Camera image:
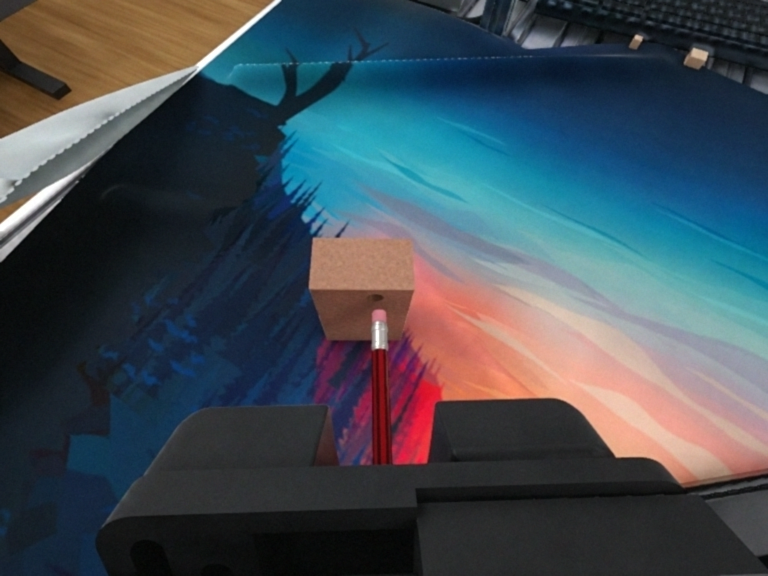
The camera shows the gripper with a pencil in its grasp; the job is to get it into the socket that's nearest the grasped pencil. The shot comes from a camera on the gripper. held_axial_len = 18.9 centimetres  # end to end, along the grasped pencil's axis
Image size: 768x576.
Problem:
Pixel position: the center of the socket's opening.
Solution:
(375,297)
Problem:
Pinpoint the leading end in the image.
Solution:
(379,312)
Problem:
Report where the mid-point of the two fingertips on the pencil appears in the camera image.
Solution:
(381,476)
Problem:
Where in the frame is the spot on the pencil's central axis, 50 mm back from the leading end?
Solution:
(381,409)
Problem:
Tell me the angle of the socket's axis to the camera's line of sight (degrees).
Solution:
67 deg
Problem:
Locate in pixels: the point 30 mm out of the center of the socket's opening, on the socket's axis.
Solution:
(375,352)
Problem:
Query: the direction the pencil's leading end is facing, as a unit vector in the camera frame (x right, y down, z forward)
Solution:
[-0.03, -0.85, 0.53]
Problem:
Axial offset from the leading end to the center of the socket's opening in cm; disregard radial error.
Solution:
0.79 cm
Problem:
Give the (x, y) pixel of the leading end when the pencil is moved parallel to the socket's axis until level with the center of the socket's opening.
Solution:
(379,298)
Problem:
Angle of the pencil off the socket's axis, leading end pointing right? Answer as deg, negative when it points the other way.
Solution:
-1
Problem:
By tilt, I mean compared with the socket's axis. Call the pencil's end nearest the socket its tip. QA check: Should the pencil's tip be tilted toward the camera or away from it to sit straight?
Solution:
The tip should be tilted 7° toward the camera.
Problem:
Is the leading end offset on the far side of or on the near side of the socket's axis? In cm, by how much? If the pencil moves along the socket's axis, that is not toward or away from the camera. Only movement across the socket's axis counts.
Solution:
far side, 0.07 cm
